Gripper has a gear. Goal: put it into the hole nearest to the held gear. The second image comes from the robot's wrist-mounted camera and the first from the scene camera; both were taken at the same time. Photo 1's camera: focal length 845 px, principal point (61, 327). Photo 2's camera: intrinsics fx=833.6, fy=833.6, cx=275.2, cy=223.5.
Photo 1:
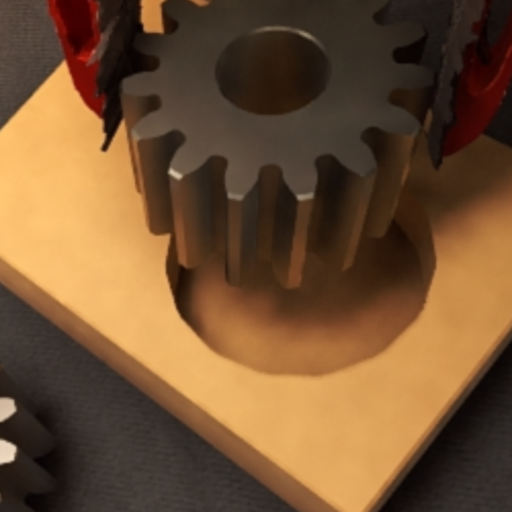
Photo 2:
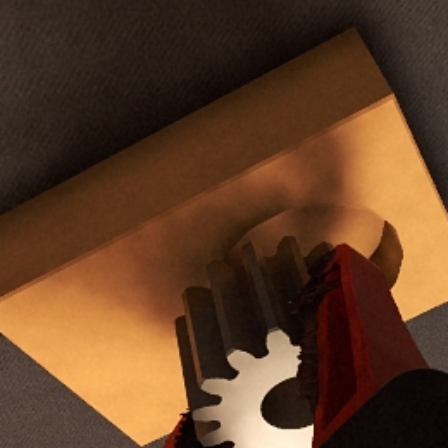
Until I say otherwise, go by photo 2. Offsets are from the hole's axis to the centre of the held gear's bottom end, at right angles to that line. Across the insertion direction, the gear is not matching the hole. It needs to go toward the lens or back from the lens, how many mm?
Back from the lens, 3 mm.

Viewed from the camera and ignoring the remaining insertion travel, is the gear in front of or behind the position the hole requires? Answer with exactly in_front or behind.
in_front

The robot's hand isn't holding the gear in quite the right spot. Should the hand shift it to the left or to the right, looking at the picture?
It should shift it to the right.

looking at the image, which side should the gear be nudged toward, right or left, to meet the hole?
right

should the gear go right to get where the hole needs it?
yes

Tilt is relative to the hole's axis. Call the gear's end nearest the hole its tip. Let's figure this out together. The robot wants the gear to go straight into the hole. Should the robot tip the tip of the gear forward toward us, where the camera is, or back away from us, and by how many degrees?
Forward toward us, 5 degrees.

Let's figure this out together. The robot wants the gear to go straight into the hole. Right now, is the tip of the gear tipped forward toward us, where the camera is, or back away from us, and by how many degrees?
Back away from us, 5 degrees.

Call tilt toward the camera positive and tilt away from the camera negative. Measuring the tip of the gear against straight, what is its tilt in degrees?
-5°
